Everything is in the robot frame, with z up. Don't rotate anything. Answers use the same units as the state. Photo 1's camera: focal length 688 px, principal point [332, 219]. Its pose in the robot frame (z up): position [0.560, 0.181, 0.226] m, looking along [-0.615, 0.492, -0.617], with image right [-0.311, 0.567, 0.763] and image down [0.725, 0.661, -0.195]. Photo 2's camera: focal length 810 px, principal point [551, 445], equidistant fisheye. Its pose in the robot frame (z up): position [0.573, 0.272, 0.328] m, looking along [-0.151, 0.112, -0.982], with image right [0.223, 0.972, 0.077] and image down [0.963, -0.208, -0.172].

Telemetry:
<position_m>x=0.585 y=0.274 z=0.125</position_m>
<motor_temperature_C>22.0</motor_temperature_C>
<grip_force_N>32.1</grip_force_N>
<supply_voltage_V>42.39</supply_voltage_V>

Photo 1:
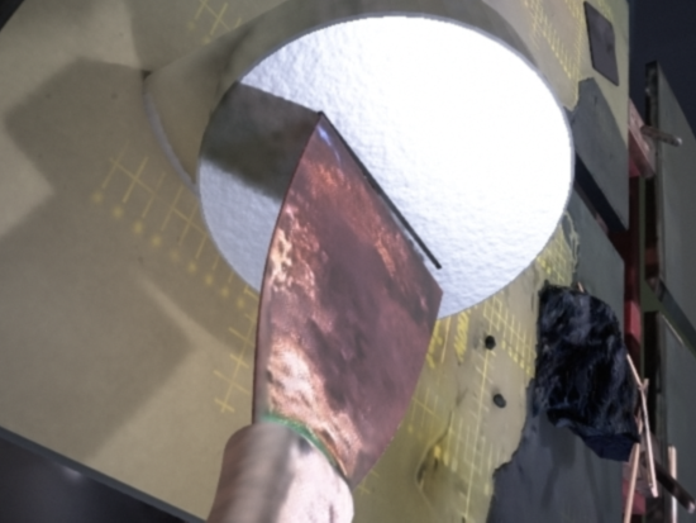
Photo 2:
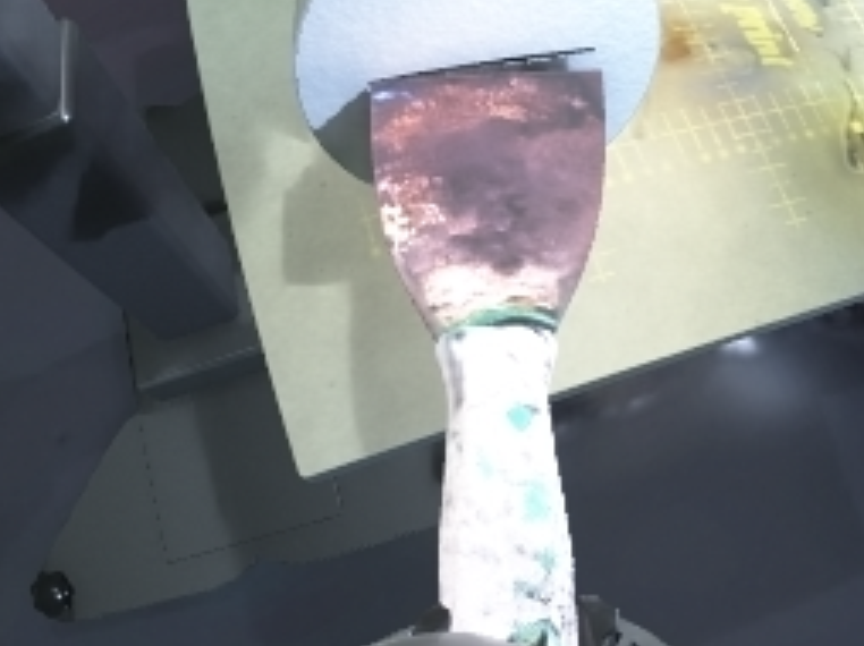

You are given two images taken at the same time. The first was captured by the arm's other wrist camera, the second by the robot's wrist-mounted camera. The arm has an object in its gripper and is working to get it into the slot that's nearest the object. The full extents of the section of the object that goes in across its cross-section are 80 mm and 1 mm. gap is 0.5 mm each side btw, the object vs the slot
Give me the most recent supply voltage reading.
42.39 V

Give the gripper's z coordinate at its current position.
0.125

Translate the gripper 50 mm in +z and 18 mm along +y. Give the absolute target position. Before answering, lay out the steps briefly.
Now at x=0.585 y=0.274 z=0.125
Move by x=0.000 y=0.018 z=0.050
x: 0.585 + 0.000 = 0.585
y: 0.274 + 0.018 = 0.292
z: 0.125 + 0.050 = 0.175
Answer: x=0.585 y=0.292 z=0.175
